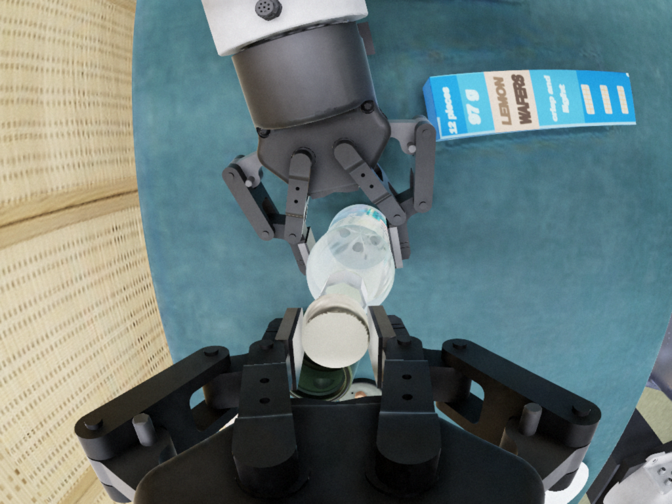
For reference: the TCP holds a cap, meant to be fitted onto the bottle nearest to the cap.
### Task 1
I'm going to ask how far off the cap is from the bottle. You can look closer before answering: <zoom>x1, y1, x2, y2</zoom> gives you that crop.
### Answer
<zoom>280, 240, 410, 370</zoom>
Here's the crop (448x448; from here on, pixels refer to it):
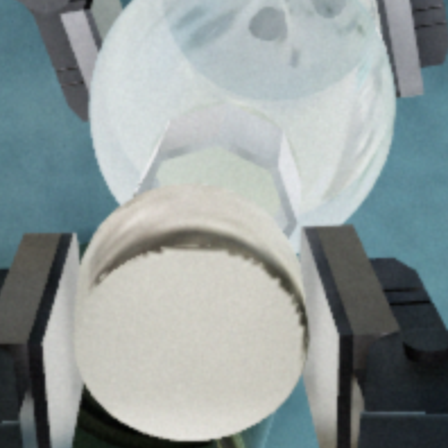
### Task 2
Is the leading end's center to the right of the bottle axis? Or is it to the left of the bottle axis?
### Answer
Left
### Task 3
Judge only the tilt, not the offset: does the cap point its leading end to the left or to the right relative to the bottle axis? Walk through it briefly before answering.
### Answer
Leading end at [189, 280]
10 mm back along its center line: [190, 314]
If it were straight, that would be at [179, 315]
The difference has a component of 10.7 px to the right
At about 7.55 px/mm, that's 10.7 / 7.55 = 1.4 mm
Its tail end leans asin(1.4 / 10) = 8° that way, so its leading end points to the left
Answer: Left
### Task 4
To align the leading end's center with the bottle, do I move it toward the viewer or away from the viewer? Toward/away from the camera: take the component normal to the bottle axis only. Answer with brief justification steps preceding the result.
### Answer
Leading end at [189, 280], bottle at [212, 215]
Gap along the axis ≈ 15.8 mm
Pushed straight on, it lands at [203, 231]
Its miss has a component of 18.1 px away from the viewer
Scale that way ≈ 5.89 px/mm
Offset = 18.1 / 5.89 = 3.1 mm
Answer: Toward
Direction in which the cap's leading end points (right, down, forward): [-0.02, -0.27, 0.96]
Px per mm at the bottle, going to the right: 6.6
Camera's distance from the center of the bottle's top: 17.8 cm
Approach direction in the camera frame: [0.13, -0.28, 0.95]
